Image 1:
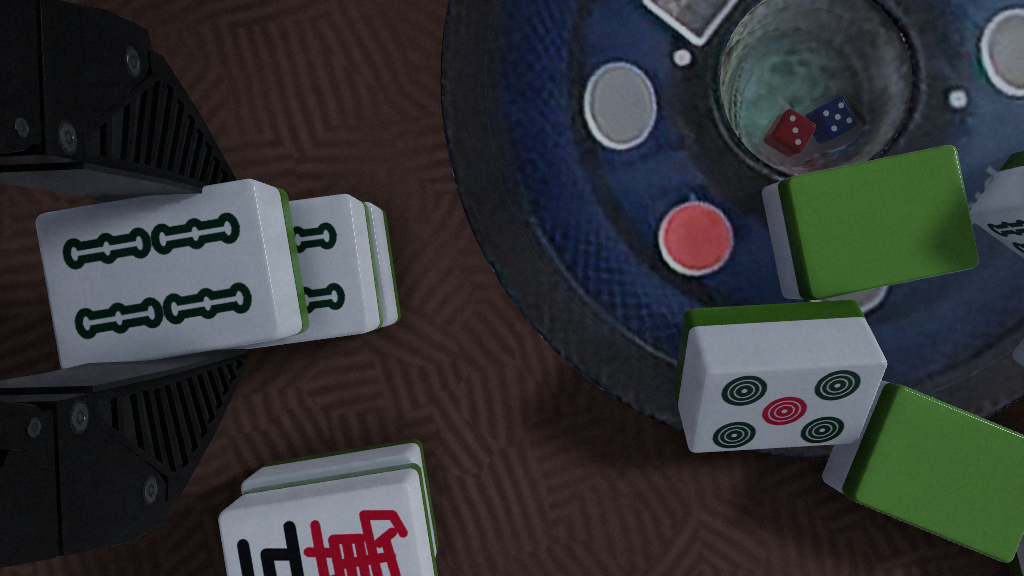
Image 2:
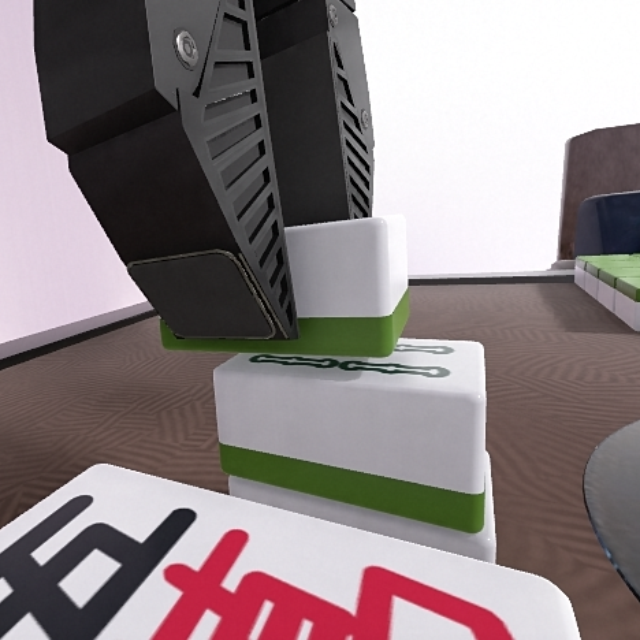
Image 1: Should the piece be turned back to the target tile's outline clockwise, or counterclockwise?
clockwise
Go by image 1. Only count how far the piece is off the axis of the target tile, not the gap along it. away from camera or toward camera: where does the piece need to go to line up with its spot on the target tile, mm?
toward camera, 14 mm
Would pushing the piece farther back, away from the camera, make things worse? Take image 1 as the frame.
Yes
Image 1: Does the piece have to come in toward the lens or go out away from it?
in
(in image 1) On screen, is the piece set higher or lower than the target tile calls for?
lower
